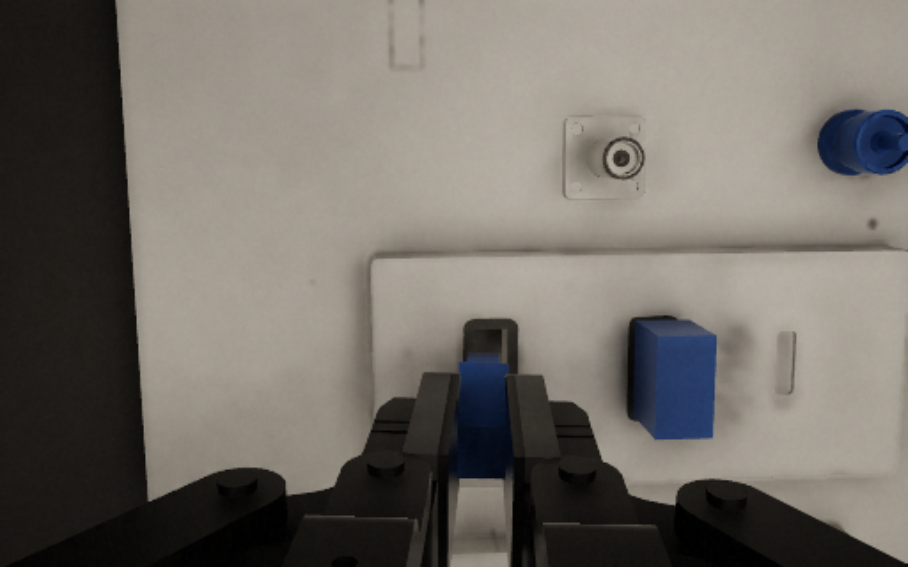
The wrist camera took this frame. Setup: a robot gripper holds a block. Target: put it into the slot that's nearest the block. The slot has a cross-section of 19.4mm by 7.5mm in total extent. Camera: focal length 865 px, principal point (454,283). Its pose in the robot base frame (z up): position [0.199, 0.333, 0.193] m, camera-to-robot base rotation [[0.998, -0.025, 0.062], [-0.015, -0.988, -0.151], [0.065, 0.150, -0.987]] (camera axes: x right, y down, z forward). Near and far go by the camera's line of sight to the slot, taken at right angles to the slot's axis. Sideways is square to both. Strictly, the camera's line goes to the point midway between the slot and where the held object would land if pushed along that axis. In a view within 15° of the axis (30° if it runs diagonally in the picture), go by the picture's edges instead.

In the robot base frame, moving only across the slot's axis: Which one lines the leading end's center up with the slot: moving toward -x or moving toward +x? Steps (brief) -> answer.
Move to the right ≈ 3.2 mm, along [0.94, 0.34, 0.00]
Move further from the camera ≈ -0.8 mm, along [0.34, -0.94, 0.00]
x: 3.2 × 0.94 + -0.8 × 0.34 = 2.7 mm
So: +x

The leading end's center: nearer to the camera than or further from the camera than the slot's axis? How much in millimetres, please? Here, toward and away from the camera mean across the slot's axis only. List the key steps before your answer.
Leading end at (482,394), slot at (490,373)
Gap along the axis ≈ 9.6 mm
Pushed straight in, it lands at (478,382)
Its miss has a component of 3.6 px further from the camera
Scale that way ≈ 4.55 px/mm
Offset = 3.6 / 4.55 = 0.8 mm
So: 0.8 mm further

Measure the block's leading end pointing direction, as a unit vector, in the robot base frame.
[0.10, 0.10, -0.99]

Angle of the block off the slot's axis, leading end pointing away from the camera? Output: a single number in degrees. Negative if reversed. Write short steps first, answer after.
Leading end at (482,394)
20 mm back along its center line: (482,436)
If it were straight, that would be at (493,425)
The difference has a component of 6.4 px further from the camera
At about 5.35 px/mm, that's 6.4 / 5.35 = 1.2 mm
Its back end leans asin(1.2 / 20) = 3° that way, so its leading end points nearer to the camera
So: -3

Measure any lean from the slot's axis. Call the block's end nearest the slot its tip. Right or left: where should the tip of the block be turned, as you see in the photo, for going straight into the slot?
left

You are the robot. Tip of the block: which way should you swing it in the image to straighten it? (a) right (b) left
b

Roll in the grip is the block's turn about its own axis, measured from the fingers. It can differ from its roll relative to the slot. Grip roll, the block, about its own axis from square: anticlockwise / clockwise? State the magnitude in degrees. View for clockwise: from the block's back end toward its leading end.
0 degrees

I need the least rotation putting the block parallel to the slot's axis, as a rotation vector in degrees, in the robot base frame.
[-6, 6, 0]

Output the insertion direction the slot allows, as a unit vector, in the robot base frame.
[0.00, 0.00, -1.00]
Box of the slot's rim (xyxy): [473, 328, 508, 417]
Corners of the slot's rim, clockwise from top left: (473,329), (508,328), (508,416), (473,417)
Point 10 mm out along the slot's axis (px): (496,385)
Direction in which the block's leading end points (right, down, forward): [0.04, -0.25, 0.97]
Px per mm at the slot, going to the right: 4.7
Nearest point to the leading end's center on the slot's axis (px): (495,385)
